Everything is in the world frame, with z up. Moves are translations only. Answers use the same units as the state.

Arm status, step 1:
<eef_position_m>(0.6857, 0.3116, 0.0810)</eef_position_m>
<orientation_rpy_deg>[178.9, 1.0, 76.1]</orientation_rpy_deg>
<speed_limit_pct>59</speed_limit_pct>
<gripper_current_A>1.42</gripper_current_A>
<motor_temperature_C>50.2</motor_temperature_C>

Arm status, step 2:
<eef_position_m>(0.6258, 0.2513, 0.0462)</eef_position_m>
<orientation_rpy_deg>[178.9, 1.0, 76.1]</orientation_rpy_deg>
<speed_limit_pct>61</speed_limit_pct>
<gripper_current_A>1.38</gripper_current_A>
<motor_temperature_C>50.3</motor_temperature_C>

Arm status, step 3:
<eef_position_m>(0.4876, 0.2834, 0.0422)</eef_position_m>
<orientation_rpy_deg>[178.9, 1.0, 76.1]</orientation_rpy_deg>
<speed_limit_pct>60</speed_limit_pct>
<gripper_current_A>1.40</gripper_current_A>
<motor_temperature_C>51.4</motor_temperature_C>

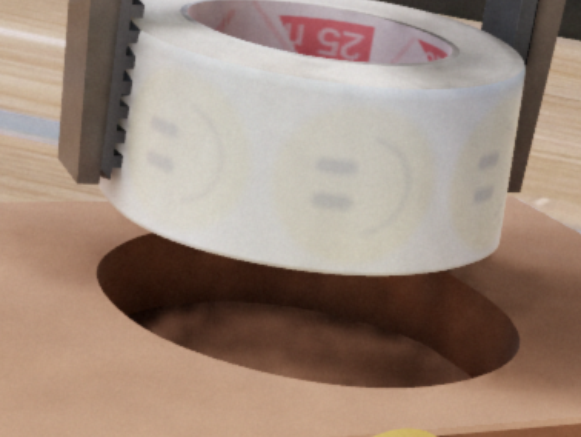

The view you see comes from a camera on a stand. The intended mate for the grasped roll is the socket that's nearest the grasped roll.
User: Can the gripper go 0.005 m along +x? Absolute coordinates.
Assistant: (0.4926, 0.2834, 0.0422)
